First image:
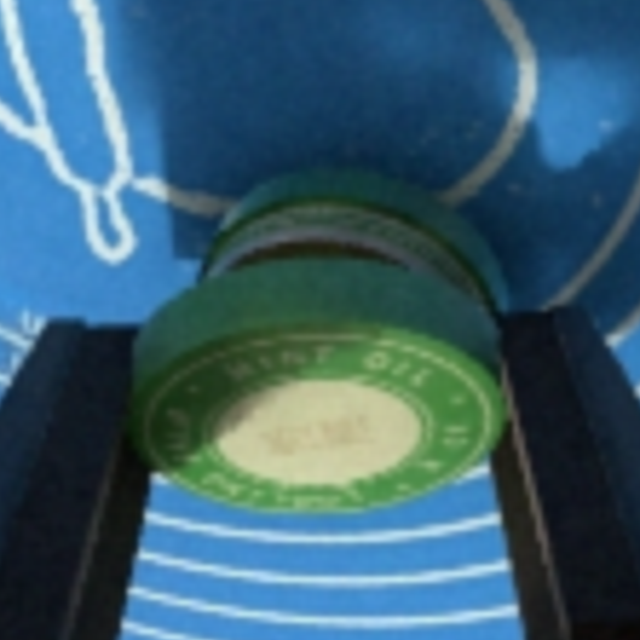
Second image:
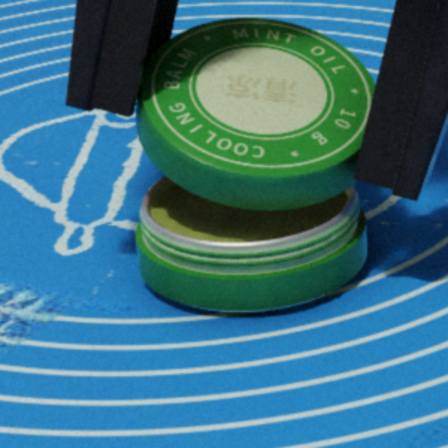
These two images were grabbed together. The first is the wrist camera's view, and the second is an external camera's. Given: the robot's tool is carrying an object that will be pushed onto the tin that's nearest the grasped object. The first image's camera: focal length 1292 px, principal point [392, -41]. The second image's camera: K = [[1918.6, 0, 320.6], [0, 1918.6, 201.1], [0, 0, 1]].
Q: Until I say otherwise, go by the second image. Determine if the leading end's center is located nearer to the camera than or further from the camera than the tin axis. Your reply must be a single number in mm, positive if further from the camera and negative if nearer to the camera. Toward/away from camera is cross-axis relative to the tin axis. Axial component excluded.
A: 7.9
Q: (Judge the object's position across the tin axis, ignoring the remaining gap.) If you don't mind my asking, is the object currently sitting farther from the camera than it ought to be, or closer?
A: farther
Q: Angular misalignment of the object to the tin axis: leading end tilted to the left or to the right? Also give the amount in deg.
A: 8 degrees left
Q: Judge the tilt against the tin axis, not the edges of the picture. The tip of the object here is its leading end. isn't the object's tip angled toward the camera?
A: no
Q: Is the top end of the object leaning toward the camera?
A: Yes
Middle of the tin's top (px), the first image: [336, 358]
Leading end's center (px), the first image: [318, 367]
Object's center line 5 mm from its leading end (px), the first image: [318, 404]
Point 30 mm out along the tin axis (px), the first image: [277, 539]
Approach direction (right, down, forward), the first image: [0.19, -0.42, 0.89]
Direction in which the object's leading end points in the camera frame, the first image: [-0.04, -0.66, 0.75]
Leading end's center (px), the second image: [257, 125]
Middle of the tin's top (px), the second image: [248, 195]
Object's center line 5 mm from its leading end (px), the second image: [259, 105]
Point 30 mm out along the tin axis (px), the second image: [237, 47]
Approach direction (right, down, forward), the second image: [0.05, 0.90, 0.43]
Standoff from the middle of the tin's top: 11.0 mm
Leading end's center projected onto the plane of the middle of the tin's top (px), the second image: [260, 177]
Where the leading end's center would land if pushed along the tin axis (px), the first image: [338, 309]
